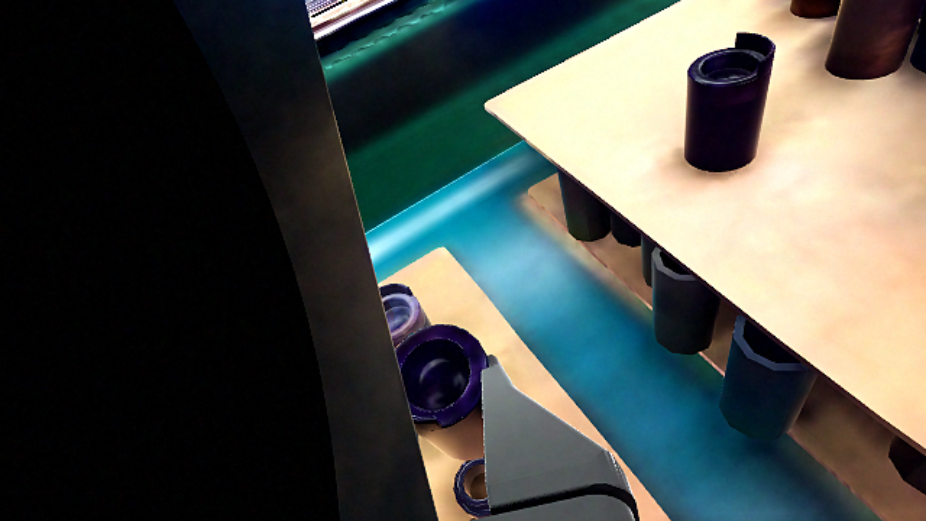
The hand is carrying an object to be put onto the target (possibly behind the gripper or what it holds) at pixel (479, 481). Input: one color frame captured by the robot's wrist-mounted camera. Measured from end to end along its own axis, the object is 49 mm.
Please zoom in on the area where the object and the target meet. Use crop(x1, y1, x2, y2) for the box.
crop(350, 231, 640, 521)
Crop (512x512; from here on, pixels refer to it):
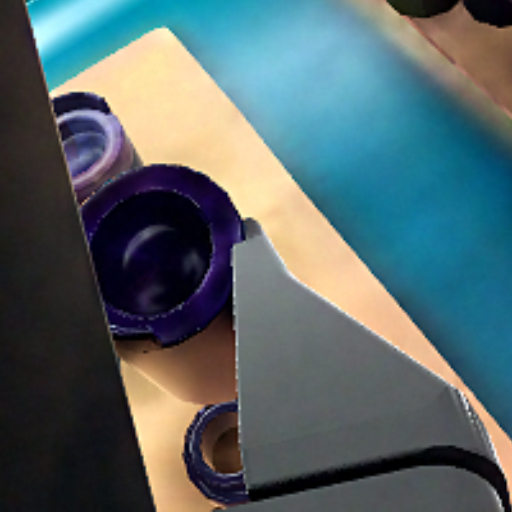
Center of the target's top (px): (228, 441)
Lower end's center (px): (209, 323)
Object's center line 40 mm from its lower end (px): (155, 257)
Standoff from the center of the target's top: 51 mm
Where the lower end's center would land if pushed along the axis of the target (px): (268, 416)
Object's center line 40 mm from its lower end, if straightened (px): (143, 218)
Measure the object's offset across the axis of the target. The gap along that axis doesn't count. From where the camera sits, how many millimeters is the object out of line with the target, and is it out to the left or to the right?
10 mm, to the right
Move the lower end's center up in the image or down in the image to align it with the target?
Down
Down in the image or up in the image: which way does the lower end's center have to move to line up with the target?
Down
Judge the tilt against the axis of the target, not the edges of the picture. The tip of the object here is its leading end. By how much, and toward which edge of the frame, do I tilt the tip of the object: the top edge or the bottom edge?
10° toward the bottom edge
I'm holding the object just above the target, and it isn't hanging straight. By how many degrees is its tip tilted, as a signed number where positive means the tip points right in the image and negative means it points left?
-3°
